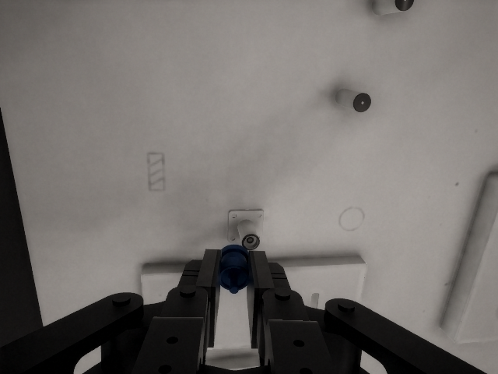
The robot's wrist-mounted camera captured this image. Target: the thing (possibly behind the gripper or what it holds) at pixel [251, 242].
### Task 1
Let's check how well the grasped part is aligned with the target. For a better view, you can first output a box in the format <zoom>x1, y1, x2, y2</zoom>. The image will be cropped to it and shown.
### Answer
<zoom>190, 220, 290, 320</zoom>
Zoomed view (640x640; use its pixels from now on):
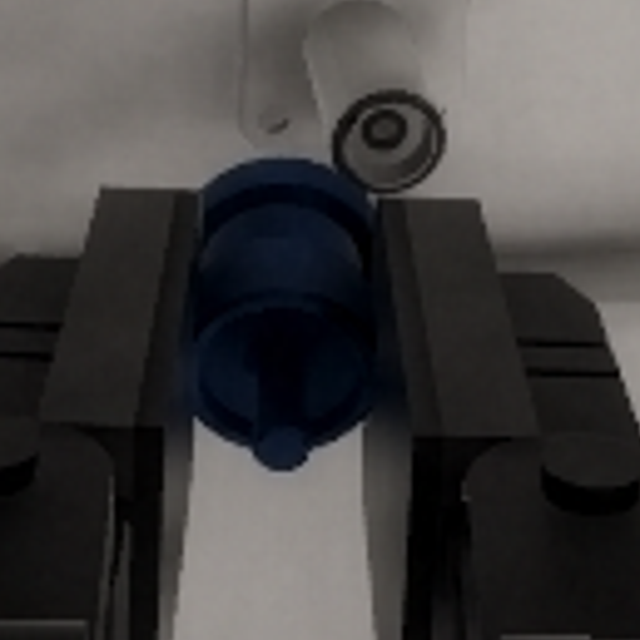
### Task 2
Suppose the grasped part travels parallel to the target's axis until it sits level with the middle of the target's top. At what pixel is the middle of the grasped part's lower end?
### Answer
[278, 224]
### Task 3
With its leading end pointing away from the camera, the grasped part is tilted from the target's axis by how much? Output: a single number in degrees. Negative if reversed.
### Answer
-1
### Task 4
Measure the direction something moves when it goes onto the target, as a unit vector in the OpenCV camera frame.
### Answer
[-0.16, -0.36, 0.92]
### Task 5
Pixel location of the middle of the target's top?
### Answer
[389, 145]
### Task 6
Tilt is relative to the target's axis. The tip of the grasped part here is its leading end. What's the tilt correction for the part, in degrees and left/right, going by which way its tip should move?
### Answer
8° left
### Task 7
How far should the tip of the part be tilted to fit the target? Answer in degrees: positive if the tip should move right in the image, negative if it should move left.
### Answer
-8°
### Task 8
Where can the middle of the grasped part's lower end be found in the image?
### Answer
[281, 238]
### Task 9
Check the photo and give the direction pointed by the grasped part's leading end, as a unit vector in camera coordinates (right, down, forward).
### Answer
[-0.02, -0.41, 0.91]
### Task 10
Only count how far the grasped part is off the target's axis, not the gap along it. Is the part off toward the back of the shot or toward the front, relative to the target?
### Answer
Toward the back
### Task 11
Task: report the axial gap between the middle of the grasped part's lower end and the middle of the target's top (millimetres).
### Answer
1.9 mm
